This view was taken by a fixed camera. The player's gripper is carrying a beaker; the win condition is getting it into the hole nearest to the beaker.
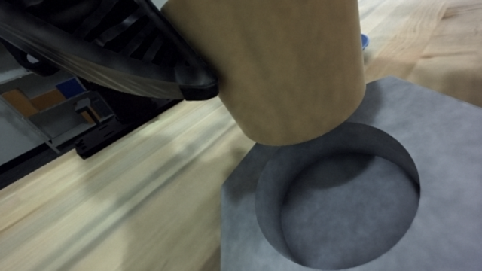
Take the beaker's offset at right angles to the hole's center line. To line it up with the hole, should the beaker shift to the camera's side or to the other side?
the camera's side

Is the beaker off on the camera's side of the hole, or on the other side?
the other side

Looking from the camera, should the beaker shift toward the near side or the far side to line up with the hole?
Near side

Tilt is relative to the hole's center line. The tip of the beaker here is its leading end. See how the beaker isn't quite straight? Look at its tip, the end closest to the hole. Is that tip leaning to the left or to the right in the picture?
Left

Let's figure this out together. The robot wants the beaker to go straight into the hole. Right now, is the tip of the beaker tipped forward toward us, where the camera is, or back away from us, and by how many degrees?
Back away from us, 6.0 degrees.

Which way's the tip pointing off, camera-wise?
Away from the camera.

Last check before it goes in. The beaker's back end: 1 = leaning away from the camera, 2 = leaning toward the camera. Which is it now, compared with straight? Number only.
2
